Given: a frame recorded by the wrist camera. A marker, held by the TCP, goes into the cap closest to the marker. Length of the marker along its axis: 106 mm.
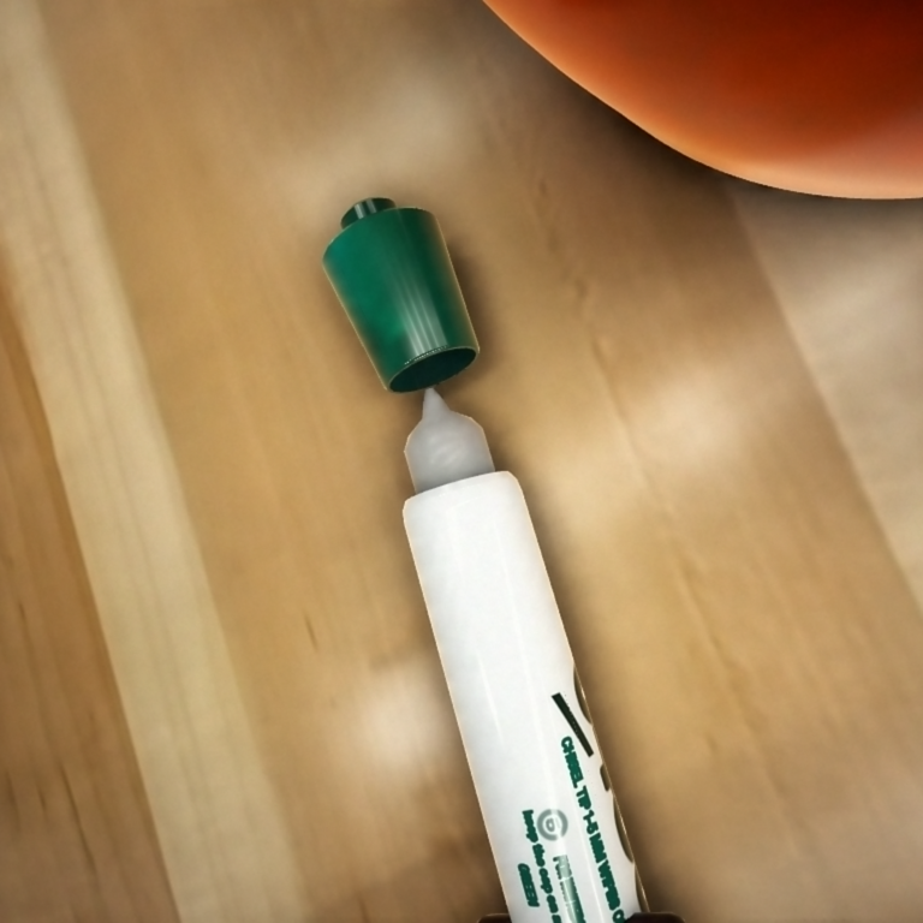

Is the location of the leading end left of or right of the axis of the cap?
left

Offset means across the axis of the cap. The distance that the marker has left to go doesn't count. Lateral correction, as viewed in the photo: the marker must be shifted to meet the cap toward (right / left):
Right

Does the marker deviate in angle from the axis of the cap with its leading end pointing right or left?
right

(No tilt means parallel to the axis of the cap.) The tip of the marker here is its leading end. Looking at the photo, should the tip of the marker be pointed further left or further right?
It should be pointed further left.

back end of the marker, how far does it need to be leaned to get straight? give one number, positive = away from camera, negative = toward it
-2°

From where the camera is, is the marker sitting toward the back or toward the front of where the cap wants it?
front

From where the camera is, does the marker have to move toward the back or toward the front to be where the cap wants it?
back

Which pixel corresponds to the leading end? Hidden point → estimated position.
(429, 389)

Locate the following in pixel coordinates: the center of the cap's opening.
(433, 370)

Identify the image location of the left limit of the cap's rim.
(390, 388)

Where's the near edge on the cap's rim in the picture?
(427, 356)

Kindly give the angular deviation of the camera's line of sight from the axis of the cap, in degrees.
72 deg

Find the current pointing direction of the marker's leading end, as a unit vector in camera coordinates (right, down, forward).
[-0.28, -0.95, 0.14]

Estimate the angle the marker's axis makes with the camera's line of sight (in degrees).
76 deg

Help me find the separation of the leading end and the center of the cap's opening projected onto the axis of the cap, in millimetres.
3.0 mm

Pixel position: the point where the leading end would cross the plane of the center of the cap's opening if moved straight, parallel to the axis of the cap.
(421, 370)
